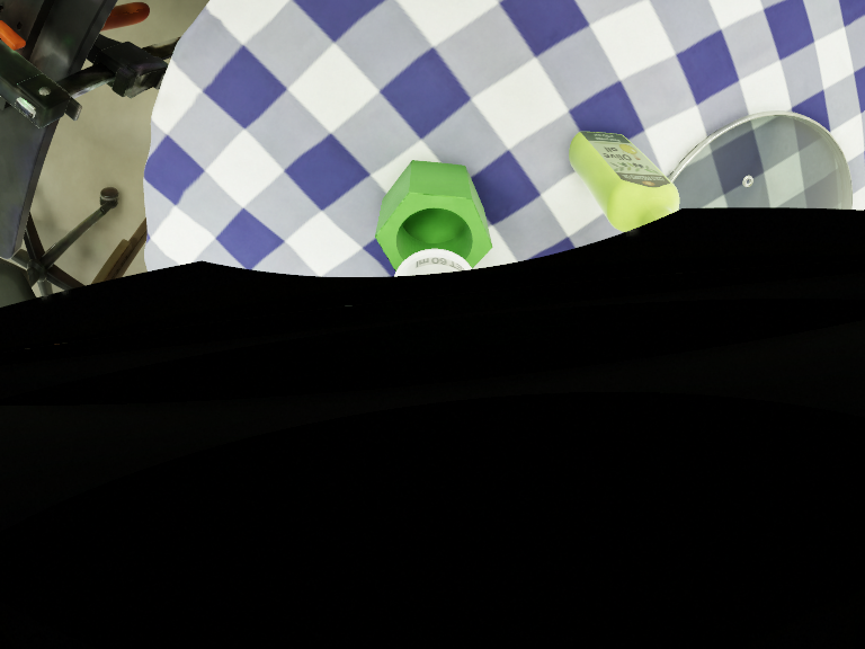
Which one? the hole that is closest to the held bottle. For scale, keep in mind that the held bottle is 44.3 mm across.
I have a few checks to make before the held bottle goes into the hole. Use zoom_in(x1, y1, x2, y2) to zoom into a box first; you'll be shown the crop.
zoom_in(310, 140, 520, 350)
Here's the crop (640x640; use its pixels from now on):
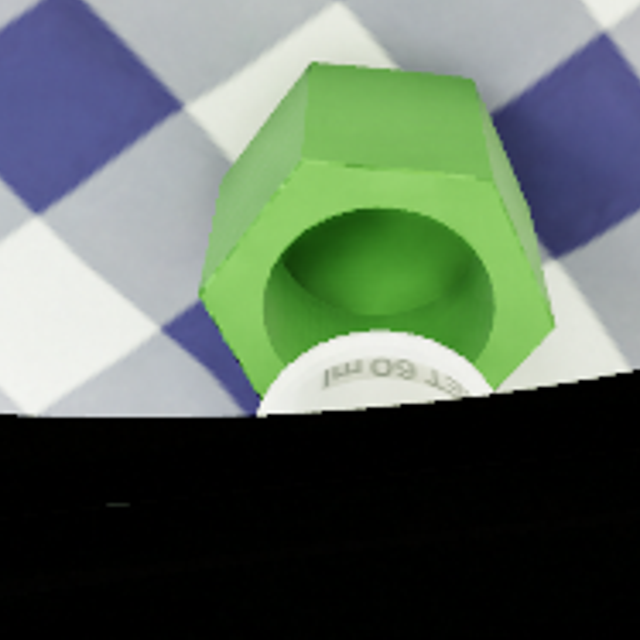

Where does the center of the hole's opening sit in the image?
(378, 311)

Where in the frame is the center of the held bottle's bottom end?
(379, 451)

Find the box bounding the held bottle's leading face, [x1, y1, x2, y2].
[251, 330, 508, 563]

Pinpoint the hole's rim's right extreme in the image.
(495, 309)

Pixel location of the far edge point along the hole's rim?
(380, 406)

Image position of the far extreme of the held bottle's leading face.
(382, 563)

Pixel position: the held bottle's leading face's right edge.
(508, 449)

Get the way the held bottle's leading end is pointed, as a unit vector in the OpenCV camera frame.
[-0.01, -0.49, 0.87]

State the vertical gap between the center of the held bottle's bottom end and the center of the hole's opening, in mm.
39.0 mm

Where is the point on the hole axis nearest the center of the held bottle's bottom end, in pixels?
(381, 429)

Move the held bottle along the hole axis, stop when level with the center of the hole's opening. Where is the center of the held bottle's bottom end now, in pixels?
(377, 331)

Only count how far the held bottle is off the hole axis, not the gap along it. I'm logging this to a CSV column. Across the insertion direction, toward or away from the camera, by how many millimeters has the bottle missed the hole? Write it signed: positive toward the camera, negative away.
-4.8

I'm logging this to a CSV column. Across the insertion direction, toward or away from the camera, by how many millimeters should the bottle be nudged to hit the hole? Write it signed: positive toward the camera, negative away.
4.8

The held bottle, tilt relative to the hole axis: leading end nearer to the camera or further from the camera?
Further

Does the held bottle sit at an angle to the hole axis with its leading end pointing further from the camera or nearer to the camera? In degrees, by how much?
Further, 12.5 degrees

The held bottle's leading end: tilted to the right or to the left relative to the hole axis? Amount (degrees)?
Left, 0.3 degrees
